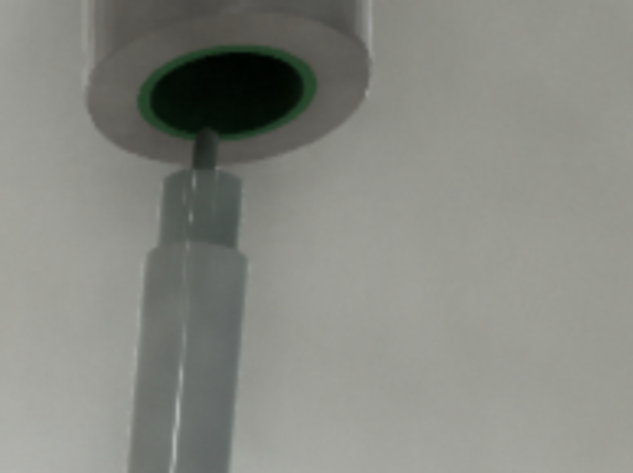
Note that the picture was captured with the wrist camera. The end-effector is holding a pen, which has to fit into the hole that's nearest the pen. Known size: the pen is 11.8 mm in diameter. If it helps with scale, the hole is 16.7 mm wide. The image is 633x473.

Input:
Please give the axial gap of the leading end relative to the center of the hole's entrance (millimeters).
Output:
2

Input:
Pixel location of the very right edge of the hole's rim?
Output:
x=304, y=88

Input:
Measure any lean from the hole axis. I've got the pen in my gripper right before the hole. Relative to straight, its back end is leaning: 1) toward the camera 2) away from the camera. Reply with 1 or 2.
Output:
2

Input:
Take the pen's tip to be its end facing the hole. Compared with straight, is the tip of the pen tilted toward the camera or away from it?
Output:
The tip is tilted 4° toward the camera.

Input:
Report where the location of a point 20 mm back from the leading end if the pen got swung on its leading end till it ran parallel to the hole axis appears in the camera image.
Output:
x=209, y=298

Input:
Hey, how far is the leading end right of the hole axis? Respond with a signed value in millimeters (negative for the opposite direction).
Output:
-2

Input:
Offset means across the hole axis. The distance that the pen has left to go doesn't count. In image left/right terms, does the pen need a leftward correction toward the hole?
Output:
No

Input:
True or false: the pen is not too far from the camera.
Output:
False

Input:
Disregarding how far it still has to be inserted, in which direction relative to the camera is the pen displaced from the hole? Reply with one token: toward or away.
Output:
away

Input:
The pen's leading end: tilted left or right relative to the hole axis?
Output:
Right

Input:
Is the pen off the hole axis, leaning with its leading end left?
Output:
No

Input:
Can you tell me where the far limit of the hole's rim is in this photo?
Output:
x=226, y=135

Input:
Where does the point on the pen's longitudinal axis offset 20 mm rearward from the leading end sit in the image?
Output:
x=192, y=303

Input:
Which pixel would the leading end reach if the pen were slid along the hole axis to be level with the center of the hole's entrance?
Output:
x=207, y=111

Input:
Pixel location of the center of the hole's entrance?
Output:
x=226, y=95

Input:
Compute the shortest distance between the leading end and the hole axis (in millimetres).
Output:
4
